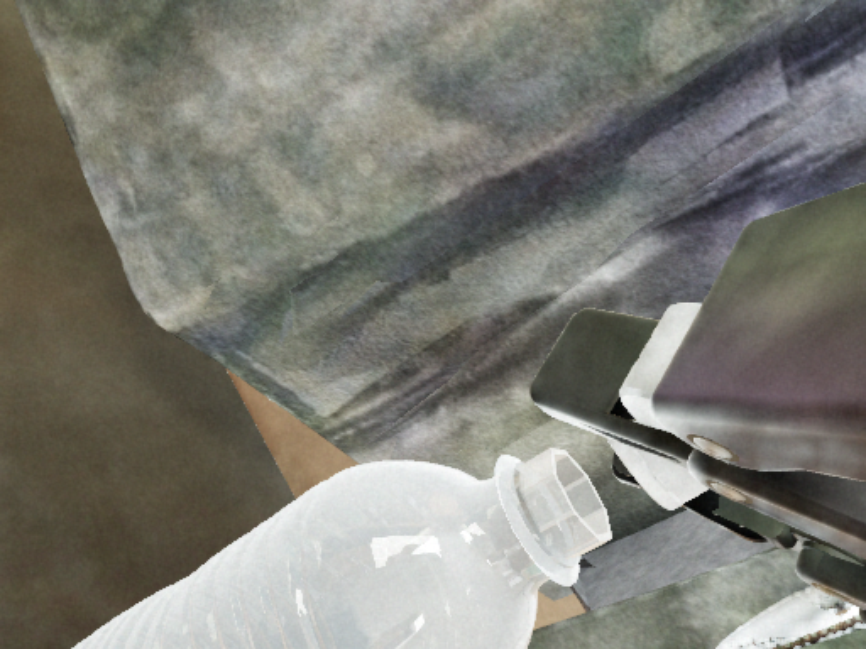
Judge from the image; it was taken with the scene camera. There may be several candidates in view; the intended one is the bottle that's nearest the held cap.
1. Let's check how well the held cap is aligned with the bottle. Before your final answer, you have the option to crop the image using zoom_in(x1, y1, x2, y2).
zoom_in(410, 310, 730, 630)
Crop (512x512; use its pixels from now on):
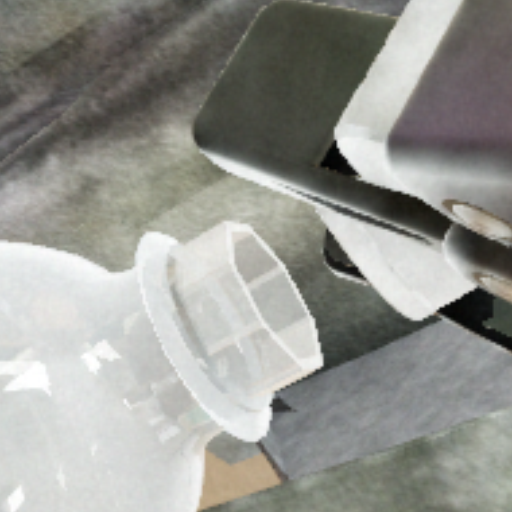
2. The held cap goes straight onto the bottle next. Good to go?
Not yet. Tilt the held cap's rear end 3 deg down in the image, pivoting on its leading end. Move the held cap 3.9 mm down in the image and 13.9 mm away from the camera. Then guide it straight on.
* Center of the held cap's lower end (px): (347, 214)
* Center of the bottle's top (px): (273, 292)
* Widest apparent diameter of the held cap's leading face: 248 px
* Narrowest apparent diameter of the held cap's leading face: 43 px
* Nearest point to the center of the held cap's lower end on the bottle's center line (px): (383, 231)
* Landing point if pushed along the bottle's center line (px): (229, 281)
